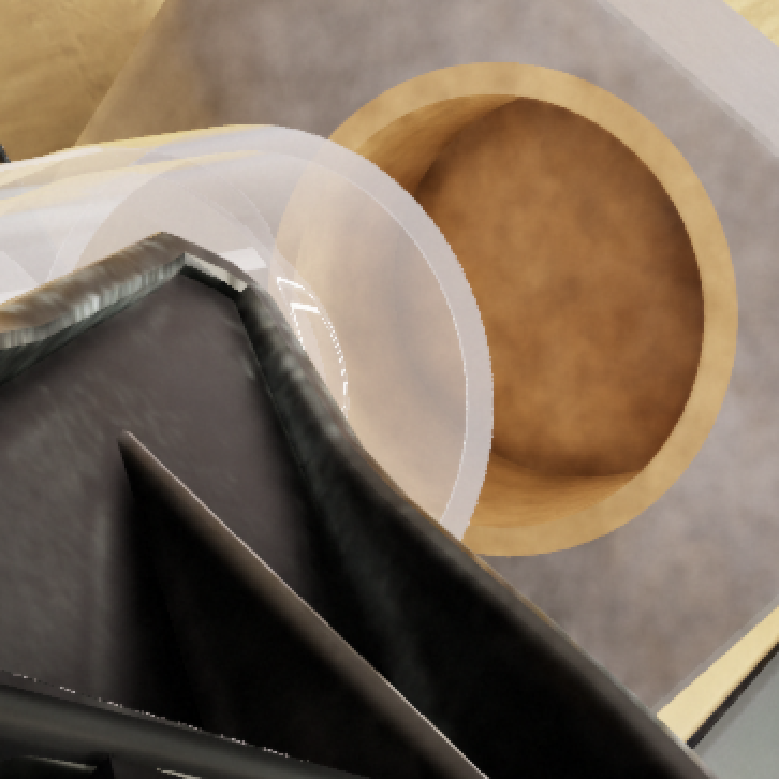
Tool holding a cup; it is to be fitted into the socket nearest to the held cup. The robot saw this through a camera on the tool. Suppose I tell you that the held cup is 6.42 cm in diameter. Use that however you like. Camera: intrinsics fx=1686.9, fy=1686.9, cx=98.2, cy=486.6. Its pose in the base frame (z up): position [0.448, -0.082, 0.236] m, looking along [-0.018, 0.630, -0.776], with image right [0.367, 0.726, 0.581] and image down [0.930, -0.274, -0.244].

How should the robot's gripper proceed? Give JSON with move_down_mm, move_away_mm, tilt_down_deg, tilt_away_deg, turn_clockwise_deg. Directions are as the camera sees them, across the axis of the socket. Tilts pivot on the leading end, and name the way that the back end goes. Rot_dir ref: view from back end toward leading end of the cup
{"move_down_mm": 0.0, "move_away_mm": -2.8, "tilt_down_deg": 4, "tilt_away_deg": 1, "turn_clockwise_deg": 0}
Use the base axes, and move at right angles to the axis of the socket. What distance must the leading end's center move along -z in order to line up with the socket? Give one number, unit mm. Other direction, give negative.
-2.7
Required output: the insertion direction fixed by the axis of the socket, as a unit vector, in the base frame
[0.00, 0.98, -0.22]
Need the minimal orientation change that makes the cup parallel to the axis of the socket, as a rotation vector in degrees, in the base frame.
[2, 1, 4]
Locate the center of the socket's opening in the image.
(483, 316)
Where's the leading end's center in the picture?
(241, 397)
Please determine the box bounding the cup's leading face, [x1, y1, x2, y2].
[32, 126, 493, 658]
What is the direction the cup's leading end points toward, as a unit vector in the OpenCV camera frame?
[0.58, -0.13, 0.80]
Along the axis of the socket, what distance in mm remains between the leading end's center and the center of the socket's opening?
66.4 mm
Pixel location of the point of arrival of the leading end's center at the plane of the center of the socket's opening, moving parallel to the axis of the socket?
(466, 322)
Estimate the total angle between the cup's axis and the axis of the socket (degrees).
5°
